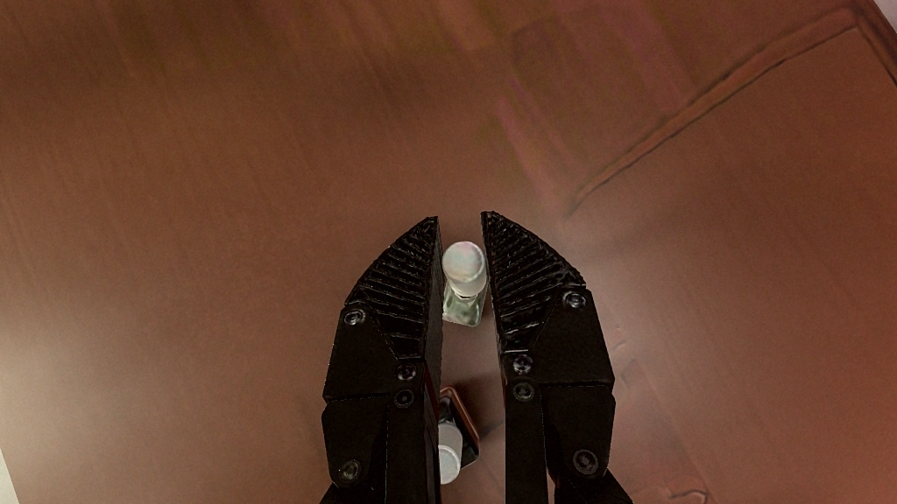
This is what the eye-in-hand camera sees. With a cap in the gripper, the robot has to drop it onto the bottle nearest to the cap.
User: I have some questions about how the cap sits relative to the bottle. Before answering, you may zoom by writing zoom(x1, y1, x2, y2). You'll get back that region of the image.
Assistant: zoom(400, 230, 500, 330)
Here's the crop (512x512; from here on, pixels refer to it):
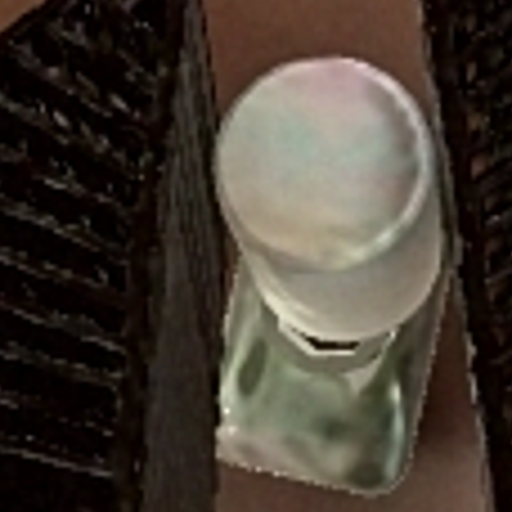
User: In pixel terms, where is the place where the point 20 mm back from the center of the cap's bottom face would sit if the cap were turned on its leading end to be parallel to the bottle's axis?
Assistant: (341, 237)
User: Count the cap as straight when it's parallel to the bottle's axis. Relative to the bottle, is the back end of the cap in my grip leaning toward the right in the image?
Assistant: No
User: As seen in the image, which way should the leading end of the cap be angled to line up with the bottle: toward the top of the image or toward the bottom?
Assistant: top
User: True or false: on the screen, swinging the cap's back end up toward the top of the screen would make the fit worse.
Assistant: True
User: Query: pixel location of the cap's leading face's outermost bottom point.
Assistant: (344, 342)
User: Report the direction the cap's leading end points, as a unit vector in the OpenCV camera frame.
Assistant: [0.10, 0.27, 0.96]
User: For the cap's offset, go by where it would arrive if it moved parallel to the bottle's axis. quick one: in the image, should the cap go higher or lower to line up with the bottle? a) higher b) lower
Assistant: b
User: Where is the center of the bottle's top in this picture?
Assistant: (327, 305)
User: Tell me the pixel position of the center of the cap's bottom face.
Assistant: (344, 246)
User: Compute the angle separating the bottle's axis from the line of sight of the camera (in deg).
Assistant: 1
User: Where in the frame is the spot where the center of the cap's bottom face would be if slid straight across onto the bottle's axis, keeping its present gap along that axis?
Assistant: (326, 304)
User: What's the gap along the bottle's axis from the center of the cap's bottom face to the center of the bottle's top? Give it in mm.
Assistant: Unclear from nearly end-on: roughly 0 to 9 mm. A look from the side would help.
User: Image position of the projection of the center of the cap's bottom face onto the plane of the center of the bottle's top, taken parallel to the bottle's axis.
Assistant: (345, 248)
